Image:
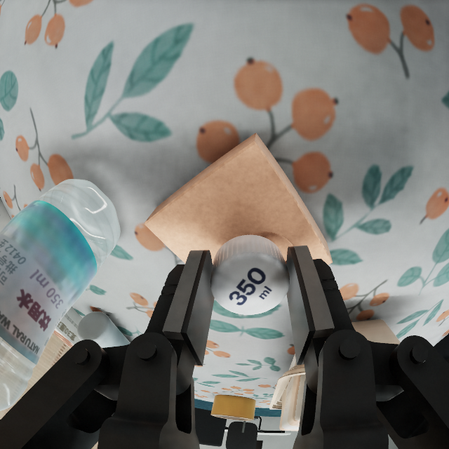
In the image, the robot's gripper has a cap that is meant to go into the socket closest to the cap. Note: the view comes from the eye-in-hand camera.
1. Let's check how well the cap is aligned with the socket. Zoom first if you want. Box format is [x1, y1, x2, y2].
[150, 180, 320, 350]
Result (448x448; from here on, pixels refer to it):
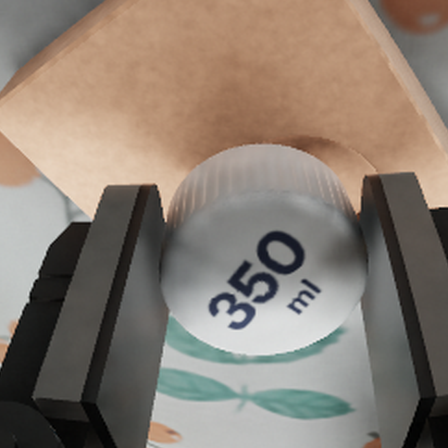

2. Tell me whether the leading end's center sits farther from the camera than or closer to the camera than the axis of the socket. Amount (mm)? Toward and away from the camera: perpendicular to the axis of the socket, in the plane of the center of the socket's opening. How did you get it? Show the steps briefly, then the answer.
Leading end at [259, 227], socket at [299, 204]
Gap along the axis ≈ 15.9 mm
Pushed straight in, it lands at [266, 164]
Its miss has a component of 37.6 px closer to the camera
Scale that way ≈ 4.1 px/mm
Offset = 37.6 / 4.1 = 9.2 mm
So: closer, 9.2 mm

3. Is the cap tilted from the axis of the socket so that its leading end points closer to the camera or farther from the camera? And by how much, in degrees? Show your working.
If it were straight, the cap would be seen about 46° from end-on
It's seen about 33° from end-on
Its back end leans 46 - 33 = 13° closer to the camera, so its leading end points farther from the camera
So: farther, 13 degrees

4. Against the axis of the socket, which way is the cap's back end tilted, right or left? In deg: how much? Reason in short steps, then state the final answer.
Leading end at [259, 227]
10 mm back along its center line: [263, 265]
If it were straight, that would be at [254, 276]
The difference has a component of 8.9 px right
At about 6.91 px/mm, that's 8.9 / 6.91 = 1.3 mm
Its back end leans asin(1.3 / 10) = 7° that way, so its leading end points left
So: right, 7 degrees
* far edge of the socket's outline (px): [293, 260]
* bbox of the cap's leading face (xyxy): [166, 142, 351, 299]
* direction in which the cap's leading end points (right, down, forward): [0.04, -0.38, 0.93]
